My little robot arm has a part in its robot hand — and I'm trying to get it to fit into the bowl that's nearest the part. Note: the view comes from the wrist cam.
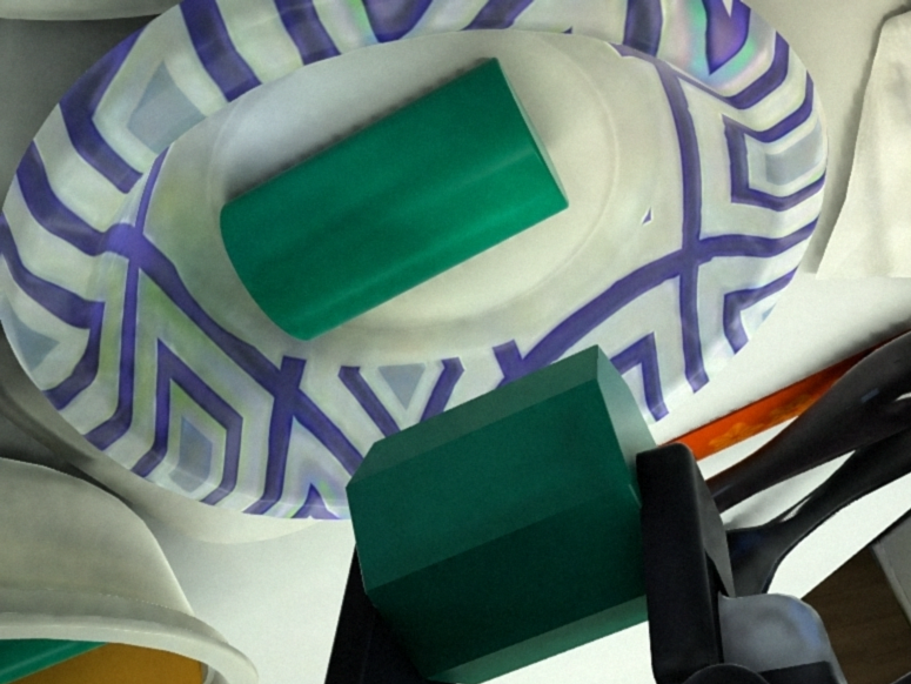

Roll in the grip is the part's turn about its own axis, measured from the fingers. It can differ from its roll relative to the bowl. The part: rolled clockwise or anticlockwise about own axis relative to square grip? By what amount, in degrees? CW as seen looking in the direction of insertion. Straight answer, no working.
clockwise, 2 deg
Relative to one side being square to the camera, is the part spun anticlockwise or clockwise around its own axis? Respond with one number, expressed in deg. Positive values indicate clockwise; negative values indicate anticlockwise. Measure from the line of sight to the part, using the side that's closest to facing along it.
-17
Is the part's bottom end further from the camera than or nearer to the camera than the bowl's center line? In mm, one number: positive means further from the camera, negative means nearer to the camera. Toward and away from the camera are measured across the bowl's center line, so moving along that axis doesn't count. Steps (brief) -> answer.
Leading end at [502, 412], bowl at [469, 324]
Gap along the axis ≈ 30.9 mm
Pushed straight in, it lands at [459, 271]
Its miss has a component of 54.2 px nearer to the camera
Scale that way ≈ 3.37 px/mm
Offset = 54.2 / 3.37 = 16.1 mm
=> -16.1
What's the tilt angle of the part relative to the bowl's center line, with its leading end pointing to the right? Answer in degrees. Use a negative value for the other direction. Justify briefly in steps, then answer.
Leading end at [502, 412]
30 mm back along its center line: [551, 582]
If it were straight, that would be at [553, 578]
The difference has a component of 3.7 px to the left
At about 6.69 px/mm, that's 3.7 / 6.69 = 0.6 mm
Its rear end leans asin(0.6 / 30) = 1° that way, so its leading end points to the right
=> 1
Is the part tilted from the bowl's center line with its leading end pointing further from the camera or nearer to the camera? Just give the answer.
nearer
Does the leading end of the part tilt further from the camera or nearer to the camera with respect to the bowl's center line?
nearer
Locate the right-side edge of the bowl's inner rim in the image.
[776, 236]
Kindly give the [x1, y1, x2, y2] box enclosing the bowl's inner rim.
[92, 31, 778, 489]
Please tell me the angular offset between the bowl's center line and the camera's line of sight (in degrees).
53 deg
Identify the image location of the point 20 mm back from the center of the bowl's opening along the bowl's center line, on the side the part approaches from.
[495, 408]
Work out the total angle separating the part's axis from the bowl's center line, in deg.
3 deg
